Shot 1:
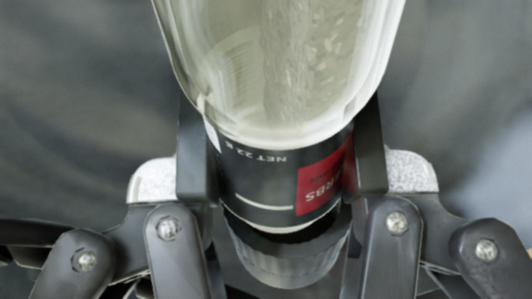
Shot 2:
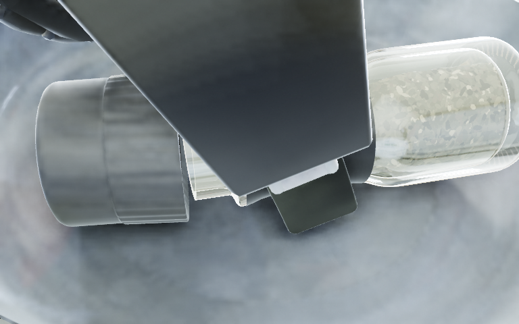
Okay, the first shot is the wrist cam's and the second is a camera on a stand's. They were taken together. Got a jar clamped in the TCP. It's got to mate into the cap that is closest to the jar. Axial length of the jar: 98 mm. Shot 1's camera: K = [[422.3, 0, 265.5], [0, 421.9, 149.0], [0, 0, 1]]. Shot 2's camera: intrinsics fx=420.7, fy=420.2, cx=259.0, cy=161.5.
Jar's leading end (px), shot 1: (279,185)
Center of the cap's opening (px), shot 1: (288,193)
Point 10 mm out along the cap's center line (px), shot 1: (289,177)
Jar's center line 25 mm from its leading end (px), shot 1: (279,143)
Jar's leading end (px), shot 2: (187,146)
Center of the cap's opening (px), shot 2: (182,145)
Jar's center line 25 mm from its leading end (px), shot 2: (269,135)
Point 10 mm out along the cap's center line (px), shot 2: (216,143)
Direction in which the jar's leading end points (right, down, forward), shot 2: [-0.99, 0.14, -0.09]
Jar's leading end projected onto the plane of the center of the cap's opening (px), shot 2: (183,146)
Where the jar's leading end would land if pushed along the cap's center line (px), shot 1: (279,187)
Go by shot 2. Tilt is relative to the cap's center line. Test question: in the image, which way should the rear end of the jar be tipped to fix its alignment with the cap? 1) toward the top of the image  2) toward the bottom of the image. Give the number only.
2
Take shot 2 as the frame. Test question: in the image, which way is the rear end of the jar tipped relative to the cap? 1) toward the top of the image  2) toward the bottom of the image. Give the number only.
1
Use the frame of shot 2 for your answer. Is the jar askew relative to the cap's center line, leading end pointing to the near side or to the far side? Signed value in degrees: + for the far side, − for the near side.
2
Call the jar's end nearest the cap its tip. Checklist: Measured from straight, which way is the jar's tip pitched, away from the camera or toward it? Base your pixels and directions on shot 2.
The tip is pitched 2° away from the camera.
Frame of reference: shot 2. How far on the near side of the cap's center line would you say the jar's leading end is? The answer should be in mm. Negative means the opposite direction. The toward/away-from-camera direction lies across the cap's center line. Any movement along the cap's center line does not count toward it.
-3.8
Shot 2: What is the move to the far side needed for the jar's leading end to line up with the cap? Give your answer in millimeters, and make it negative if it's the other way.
-3.8
